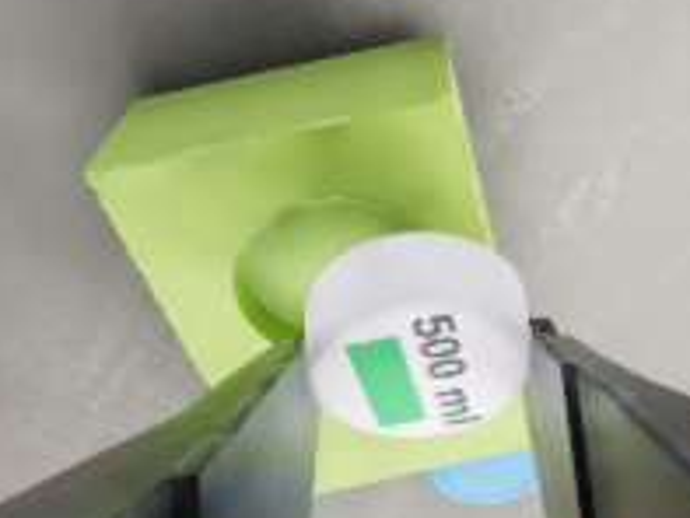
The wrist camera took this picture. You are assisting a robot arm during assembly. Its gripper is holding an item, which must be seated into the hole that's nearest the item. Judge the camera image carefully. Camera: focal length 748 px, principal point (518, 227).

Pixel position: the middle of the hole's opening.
(342, 286)
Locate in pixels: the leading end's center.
(418, 312)
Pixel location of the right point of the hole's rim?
(446, 288)
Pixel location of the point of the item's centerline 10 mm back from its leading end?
(420, 365)
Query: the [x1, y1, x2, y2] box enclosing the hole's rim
[233, 197, 446, 363]
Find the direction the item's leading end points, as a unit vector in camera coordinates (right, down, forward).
[-0.13, -0.66, 0.74]
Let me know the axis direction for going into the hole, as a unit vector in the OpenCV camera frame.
[-0.13, -0.55, 0.83]
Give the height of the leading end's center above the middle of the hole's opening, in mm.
15.5 mm
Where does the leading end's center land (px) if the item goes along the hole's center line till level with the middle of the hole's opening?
(416, 253)
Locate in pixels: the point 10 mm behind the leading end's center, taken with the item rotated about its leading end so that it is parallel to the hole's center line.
(419, 358)
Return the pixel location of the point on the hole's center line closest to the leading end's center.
(336, 348)
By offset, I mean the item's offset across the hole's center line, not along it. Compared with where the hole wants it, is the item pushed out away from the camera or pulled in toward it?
Pulled in
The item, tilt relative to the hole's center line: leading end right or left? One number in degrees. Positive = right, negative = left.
-1
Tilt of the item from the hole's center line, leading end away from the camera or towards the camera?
towards
